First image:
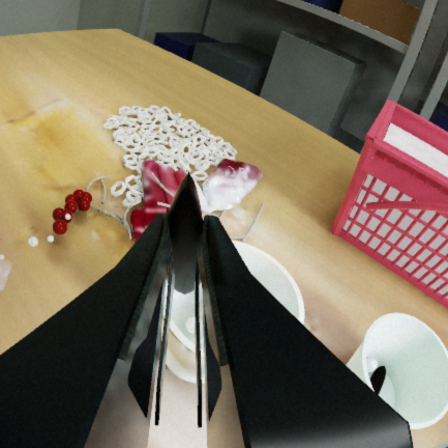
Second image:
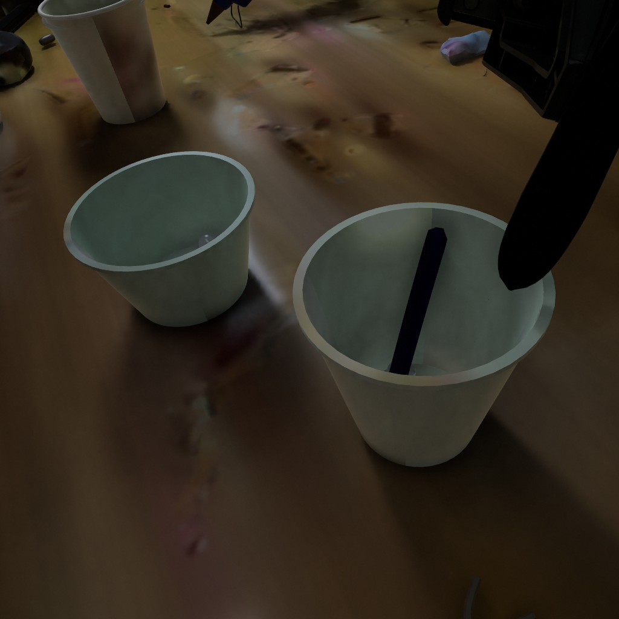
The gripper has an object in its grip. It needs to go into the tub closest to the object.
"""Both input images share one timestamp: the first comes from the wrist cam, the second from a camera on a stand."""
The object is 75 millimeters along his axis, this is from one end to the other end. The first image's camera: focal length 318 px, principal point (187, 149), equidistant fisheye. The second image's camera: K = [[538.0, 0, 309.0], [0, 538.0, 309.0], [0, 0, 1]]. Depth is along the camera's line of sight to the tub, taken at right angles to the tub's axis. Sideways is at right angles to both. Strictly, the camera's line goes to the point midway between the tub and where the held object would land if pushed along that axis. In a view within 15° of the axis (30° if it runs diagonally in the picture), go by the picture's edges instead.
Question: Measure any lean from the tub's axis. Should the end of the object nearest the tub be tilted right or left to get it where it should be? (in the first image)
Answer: left
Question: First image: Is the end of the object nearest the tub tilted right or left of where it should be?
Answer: right
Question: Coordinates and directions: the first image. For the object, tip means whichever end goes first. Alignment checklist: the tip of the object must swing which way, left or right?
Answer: left
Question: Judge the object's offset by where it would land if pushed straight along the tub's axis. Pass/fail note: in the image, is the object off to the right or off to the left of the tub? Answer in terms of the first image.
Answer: Off to the left
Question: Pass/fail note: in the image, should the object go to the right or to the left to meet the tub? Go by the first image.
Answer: To the right
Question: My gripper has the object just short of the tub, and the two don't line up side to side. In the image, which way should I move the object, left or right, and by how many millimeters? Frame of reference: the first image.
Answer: Right, 22.4 mm
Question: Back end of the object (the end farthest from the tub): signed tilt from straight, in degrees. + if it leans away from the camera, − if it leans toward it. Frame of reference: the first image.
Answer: -16°
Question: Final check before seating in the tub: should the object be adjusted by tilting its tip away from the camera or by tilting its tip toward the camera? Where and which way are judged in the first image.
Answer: It should be adjusted by tilting its tip 16° toward the camera.
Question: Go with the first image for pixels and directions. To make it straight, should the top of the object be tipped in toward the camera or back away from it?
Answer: It should be tipped 16 degrees back away from the camera.
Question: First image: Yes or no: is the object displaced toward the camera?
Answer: Yes
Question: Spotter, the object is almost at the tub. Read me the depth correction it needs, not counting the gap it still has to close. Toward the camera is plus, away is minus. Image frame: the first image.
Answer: -11.8 mm
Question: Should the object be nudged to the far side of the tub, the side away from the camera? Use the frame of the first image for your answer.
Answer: Yes
